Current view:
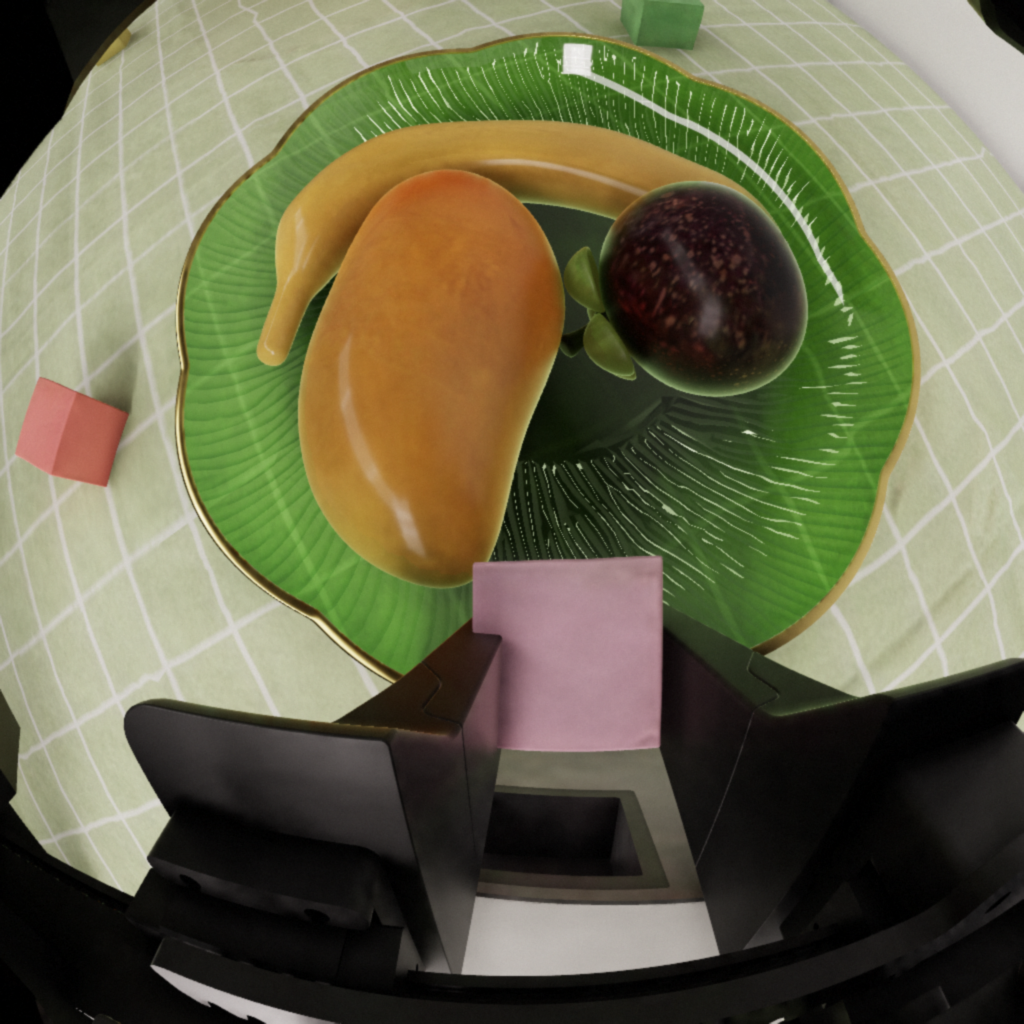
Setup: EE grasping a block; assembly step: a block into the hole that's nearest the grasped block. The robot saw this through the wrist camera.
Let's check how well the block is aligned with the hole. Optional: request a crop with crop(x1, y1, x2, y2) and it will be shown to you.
crop(280, 544, 760, 1024)
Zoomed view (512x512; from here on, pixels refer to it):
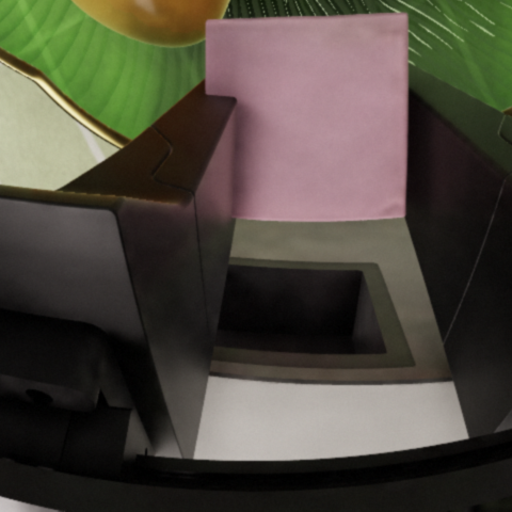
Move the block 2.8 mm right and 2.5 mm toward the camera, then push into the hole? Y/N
No. That move goes the wrong way. Tilt the block's back end 6° right and 2° toward the camera, pivoting on its leading end. Twist it 9° counterclockwise, as seen from its back end. Shift the block 2.8 mm left and 2.5 mm toward the camera. Then guide it straight in.
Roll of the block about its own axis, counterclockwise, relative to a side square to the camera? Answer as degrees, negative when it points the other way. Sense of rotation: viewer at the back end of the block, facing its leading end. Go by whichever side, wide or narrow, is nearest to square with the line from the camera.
-6
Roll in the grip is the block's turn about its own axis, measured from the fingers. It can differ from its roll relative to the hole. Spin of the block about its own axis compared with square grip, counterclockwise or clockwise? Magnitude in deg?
Clockwise, 12°
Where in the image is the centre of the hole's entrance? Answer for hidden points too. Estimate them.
[288, 304]
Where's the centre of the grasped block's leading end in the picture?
[315, 194]
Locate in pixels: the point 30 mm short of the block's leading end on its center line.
[313, 41]
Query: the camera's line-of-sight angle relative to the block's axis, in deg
74°
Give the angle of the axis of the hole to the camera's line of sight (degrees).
60°
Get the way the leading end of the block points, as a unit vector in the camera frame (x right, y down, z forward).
[0.02, 0.99, -0.15]
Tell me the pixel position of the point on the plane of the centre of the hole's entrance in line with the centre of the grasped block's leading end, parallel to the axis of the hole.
[303, 299]
